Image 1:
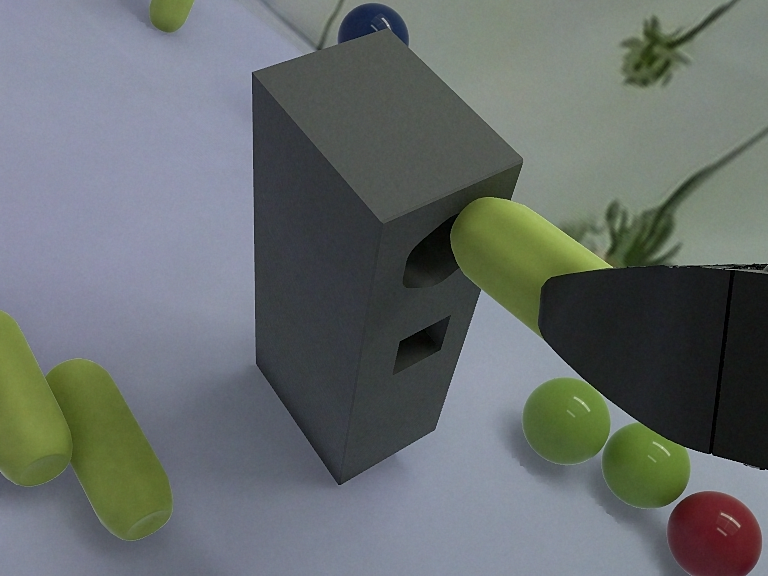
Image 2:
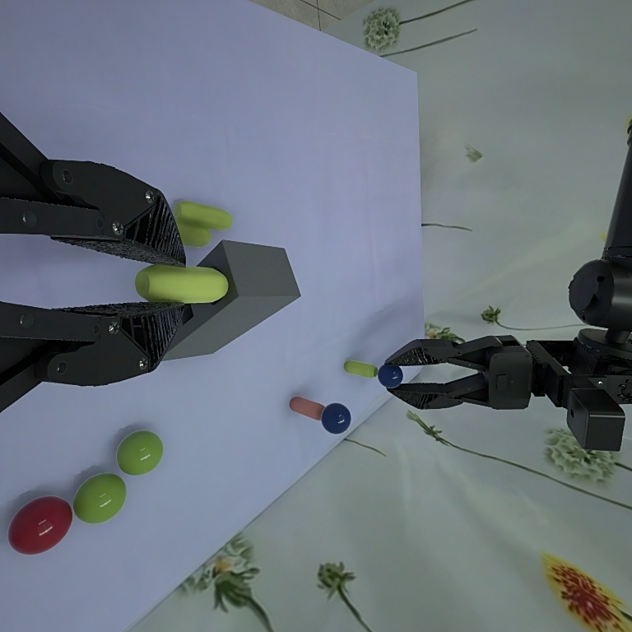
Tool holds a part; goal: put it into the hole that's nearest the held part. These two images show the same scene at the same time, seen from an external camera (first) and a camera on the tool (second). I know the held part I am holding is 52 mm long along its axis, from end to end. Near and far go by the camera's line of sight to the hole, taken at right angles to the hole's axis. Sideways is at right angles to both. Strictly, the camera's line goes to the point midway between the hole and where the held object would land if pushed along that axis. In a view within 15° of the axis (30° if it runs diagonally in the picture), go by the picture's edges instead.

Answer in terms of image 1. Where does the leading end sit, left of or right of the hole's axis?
Right
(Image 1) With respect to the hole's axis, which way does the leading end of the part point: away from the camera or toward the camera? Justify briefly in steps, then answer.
If it were straight, the part would be seen about 63° from end-on
It's seen about 59° from end-on
Its rear end leans 63 - 59 = 4° toward the camera, so its leading end points away from the camera
Answer: Away
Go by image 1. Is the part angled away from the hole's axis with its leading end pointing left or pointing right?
Left
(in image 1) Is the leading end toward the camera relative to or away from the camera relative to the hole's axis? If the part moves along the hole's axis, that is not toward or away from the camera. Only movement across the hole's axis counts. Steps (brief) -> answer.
Image 1: leading end at (470, 221), hole at (445, 251)
Image 2: leading end at (221, 285), hole at (213, 285)
Let g be the gap along the axis, d the offset away from image 1's camera, and s the offset to the right in image 1
s ≈ 8.8 mm
In image 1 it looks -1.2 mm out along the axis: 0.9 g + 0.44 d - 0.01 s = -1.2
In image 2 it looks 0.1 mm across the axis (down is positive): 0.88 d + 0.47 s = 0.1
Solving: g = 1.0 mm, d = -4.6 mm
Answer: Toward
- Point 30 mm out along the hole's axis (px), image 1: (527, 342)
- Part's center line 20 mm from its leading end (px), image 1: (533, 270)
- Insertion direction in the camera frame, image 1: [-0.56, -0.69, 0.46]
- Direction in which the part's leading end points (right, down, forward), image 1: [-0.63, -0.56, 0.53]
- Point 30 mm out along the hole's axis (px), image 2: (168, 284)
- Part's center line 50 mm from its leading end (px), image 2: (146, 283)
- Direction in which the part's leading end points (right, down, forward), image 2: [0.52, -0.05, 0.85]
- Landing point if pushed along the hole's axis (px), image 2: (222, 285)
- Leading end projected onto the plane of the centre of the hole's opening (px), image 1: (468, 219)
